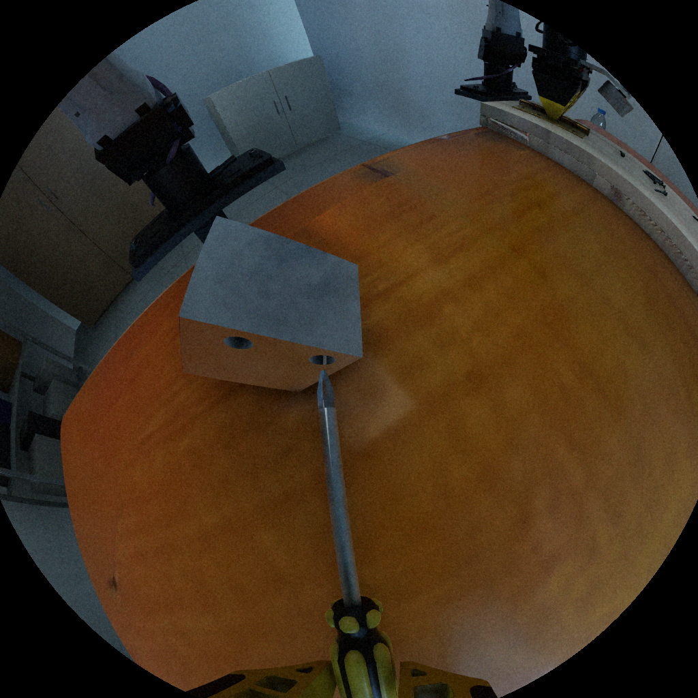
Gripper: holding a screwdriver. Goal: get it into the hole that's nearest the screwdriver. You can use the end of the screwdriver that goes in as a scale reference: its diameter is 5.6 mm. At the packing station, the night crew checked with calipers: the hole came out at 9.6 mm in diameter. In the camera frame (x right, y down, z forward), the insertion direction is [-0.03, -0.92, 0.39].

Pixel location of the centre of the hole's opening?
[322, 360]

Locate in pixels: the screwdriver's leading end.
[323, 370]

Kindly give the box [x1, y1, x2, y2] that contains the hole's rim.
[308, 355, 335, 364]

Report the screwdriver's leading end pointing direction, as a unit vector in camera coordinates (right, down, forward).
[-0.12, -0.92, 0.38]

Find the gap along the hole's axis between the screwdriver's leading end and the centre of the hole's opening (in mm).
6 mm

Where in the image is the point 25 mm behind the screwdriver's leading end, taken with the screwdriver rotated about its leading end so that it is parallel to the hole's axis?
[323, 447]

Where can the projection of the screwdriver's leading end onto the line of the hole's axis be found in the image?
[322, 375]

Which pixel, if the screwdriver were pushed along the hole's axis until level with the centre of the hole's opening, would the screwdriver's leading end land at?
[323, 354]

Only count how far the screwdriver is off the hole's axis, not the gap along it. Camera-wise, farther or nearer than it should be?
Nearer

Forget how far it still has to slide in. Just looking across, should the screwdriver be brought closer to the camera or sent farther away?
farther away

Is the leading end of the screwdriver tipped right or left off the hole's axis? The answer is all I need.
Left

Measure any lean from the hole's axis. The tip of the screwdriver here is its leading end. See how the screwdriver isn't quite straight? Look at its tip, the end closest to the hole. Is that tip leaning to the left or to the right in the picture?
Left
